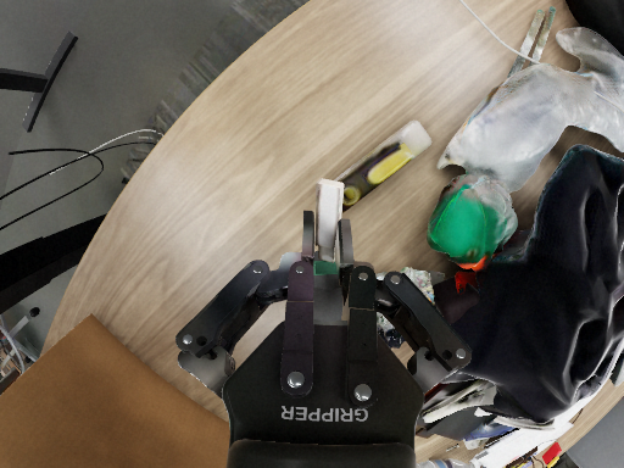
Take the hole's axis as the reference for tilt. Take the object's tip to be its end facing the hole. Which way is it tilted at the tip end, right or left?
left
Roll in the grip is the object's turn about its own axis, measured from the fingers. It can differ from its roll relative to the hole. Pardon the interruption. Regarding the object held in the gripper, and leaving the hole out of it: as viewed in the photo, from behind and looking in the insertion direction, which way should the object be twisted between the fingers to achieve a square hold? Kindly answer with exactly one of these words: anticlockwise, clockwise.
anticlockwise
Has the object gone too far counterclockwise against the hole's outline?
No
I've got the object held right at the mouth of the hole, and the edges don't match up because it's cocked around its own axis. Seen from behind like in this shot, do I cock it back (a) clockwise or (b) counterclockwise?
b
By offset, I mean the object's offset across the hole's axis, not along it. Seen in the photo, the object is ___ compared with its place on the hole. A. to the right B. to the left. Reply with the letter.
B
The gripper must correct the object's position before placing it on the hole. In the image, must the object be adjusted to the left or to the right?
To the right
